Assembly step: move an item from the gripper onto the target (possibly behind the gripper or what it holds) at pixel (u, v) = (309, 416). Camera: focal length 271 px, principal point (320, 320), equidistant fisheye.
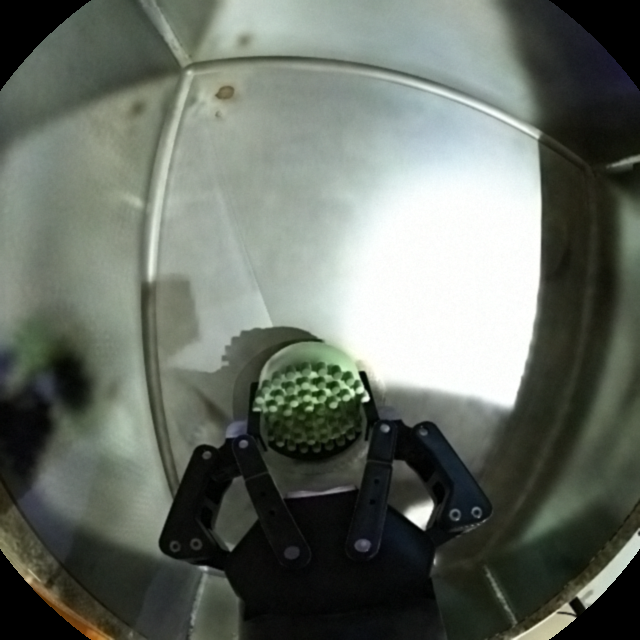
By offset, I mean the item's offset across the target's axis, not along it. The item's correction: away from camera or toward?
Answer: Away from the camera.
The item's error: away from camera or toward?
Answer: Toward the camera.
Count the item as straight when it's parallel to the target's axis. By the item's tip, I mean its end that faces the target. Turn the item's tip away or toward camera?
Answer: away
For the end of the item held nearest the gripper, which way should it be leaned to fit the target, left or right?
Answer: left
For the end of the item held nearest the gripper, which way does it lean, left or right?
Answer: right
